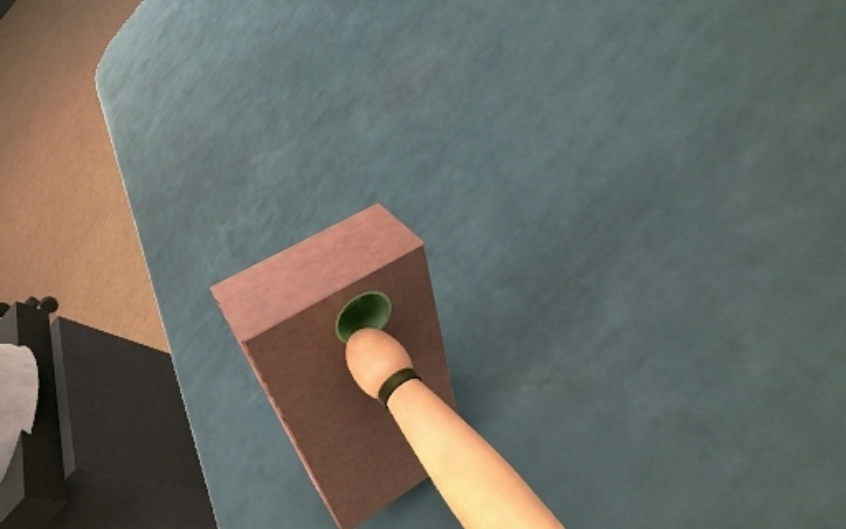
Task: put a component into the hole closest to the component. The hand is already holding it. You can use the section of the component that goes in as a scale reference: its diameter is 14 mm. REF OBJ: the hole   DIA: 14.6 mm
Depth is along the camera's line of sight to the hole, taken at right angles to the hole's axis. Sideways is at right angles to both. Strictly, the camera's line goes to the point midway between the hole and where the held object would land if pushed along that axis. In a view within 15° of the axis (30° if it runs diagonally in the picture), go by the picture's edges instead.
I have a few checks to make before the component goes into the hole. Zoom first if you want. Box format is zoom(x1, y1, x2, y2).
zoom(290, 250, 560, 520)
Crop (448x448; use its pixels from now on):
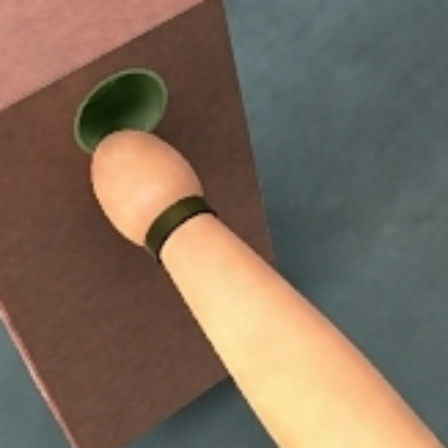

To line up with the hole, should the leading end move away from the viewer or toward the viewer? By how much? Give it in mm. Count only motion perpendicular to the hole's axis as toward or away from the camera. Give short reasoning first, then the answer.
Leading end at (108, 142), hole at (121, 113)
Gap along the axis ≈ 0.7 mm
Pushed straight in, it lands at (106, 139)
Its miss has a component of 10.3 px away from the viewer
Scale that way ≈ 4.43 px/mm
Offset = 10.3 / 4.43 = 2.3 mm
Answer: 2.3 mm toward

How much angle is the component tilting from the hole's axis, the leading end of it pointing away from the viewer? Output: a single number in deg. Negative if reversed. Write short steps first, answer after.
If it were straight, the component would be seen about 48° from end-on
It's seen about 58° from end-on
Its back end leans 58 - 48 = 10° away from the viewer, so its leading end points toward the viewer
Answer: -10

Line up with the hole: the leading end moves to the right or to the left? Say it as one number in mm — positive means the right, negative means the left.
4.3
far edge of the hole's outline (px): (141, 137)
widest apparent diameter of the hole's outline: 97 px
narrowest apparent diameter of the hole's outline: 65 px
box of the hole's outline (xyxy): [78, 72, 163, 152]
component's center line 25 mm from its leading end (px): (205, 258)
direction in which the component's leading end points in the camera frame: [-0.60, -0.59, 0.54]
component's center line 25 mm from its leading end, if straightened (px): (195, 246)
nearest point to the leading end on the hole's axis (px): (123, 115)
